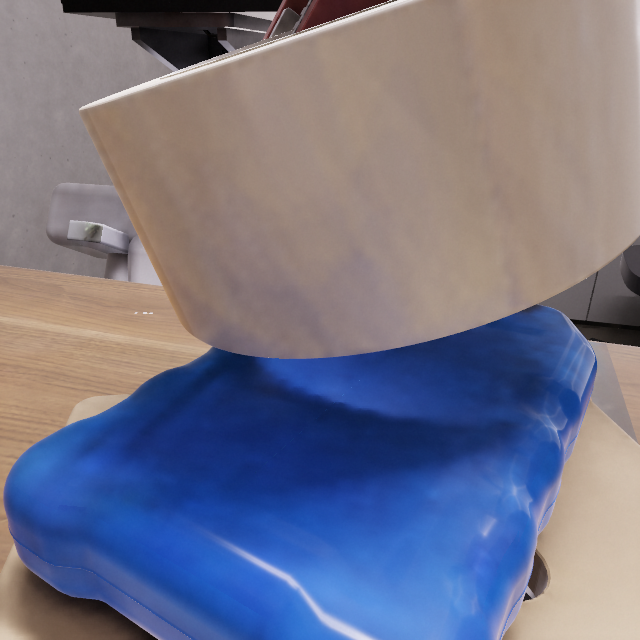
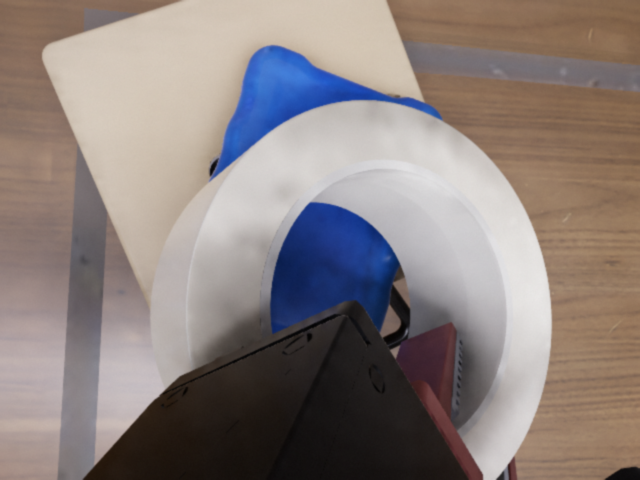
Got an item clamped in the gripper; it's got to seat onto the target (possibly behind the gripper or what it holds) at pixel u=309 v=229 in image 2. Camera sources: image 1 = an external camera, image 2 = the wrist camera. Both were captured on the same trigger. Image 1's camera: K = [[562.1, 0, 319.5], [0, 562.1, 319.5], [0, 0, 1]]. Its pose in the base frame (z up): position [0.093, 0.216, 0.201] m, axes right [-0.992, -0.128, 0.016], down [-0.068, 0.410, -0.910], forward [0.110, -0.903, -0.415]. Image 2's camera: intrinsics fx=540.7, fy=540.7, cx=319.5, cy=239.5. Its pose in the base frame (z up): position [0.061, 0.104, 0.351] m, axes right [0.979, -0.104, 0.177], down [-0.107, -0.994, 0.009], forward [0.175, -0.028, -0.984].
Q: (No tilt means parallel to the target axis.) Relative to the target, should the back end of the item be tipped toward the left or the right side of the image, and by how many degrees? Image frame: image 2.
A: Toward the left side, 16 degrees

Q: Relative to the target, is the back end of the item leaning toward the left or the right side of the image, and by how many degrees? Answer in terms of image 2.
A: Toward the right side, 16 degrees

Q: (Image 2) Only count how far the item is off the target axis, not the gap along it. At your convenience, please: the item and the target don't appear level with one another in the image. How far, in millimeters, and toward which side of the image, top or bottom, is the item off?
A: Toward the bottom, 29.4 mm

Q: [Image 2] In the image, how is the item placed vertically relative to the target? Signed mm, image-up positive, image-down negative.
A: -29.4 mm

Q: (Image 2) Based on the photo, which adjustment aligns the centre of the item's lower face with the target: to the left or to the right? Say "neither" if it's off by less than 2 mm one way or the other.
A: neither

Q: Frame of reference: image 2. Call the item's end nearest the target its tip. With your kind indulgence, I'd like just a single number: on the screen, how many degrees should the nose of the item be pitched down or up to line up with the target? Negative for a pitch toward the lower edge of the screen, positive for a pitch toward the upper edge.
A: +8°

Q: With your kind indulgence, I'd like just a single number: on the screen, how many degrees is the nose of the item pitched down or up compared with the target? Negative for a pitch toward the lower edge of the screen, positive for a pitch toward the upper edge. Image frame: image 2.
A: -8°
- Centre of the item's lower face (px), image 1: (396, 222)
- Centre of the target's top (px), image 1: (371, 367)
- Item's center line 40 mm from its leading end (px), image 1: (355, 57)
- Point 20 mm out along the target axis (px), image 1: (376, 286)
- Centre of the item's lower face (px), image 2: (319, 312)
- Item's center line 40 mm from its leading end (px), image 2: (381, 310)
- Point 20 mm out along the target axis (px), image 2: (317, 228)
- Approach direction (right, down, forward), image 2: [-0.18, -0.01, 0.98]
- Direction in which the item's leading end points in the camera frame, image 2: [-0.45, 0.13, 0.89]
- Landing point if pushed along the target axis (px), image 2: (307, 302)
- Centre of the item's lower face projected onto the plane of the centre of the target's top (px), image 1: (389, 317)
